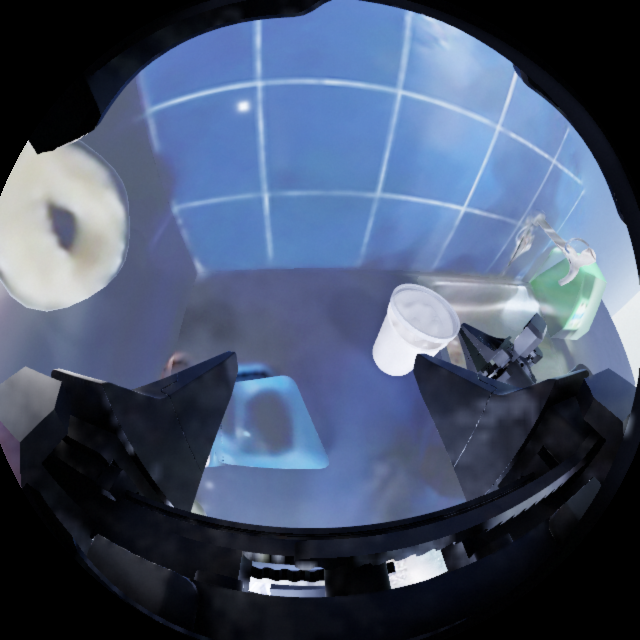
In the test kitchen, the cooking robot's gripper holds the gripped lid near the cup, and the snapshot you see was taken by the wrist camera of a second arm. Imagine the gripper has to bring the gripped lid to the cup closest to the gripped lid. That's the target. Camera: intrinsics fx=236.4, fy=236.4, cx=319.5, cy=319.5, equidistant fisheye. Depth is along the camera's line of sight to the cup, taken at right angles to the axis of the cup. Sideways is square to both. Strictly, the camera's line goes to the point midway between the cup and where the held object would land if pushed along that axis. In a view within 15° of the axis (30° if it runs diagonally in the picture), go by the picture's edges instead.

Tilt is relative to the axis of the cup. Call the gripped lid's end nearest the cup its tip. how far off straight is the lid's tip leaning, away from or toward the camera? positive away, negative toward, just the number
-13°
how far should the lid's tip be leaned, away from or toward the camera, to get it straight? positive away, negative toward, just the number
+13°
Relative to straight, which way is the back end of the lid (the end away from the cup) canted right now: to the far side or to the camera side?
Far side
